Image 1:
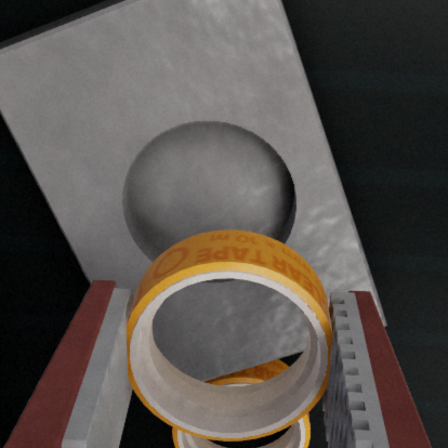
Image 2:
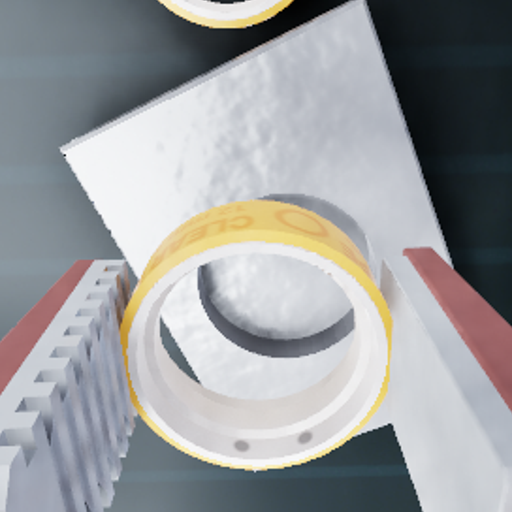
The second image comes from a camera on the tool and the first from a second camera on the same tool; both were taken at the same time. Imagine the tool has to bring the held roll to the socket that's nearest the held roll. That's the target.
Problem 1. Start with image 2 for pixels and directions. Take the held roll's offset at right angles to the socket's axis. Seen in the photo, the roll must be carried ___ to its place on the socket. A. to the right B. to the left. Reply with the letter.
A
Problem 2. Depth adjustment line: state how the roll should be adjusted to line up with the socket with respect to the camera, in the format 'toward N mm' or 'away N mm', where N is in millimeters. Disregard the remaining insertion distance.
away 8.5 mm
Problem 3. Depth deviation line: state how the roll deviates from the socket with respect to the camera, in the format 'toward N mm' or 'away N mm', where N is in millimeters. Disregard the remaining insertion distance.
toward 8.5 mm
